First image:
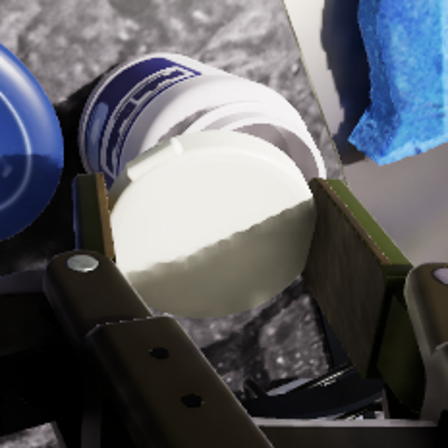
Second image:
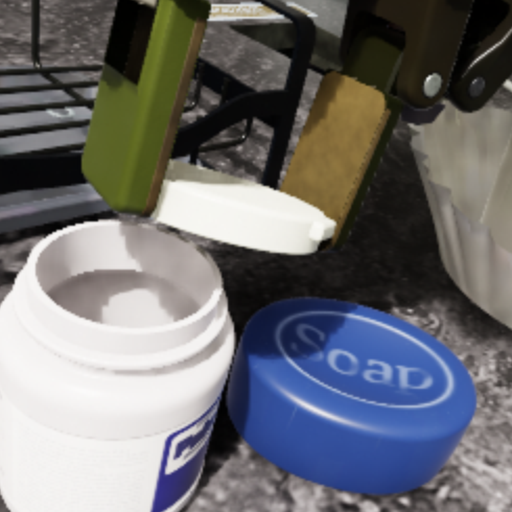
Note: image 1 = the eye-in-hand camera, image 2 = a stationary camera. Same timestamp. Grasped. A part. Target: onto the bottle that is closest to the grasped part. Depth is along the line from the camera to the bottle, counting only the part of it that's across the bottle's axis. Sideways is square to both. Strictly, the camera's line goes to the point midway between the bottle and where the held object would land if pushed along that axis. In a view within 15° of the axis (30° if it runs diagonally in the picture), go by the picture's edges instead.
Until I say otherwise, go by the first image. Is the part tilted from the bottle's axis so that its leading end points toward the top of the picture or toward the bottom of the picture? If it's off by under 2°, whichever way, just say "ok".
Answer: up
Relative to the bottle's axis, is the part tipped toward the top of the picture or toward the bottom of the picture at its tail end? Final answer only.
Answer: down
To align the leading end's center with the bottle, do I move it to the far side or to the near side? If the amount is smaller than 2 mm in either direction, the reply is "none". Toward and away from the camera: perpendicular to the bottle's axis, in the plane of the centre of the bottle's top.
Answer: far side
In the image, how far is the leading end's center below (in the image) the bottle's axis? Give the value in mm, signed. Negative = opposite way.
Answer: 10.0
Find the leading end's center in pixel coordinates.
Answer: [204, 217]
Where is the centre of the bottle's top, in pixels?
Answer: [253, 196]
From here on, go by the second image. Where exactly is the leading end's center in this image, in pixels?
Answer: [218, 219]
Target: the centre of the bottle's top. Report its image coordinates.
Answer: [130, 271]
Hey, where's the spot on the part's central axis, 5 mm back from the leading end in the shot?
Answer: [224, 197]
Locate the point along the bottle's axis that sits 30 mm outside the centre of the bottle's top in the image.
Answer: [146, 136]
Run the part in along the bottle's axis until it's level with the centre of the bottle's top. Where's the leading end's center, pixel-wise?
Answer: [209, 262]
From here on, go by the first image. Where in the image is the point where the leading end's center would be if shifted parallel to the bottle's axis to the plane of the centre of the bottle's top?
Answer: [183, 201]
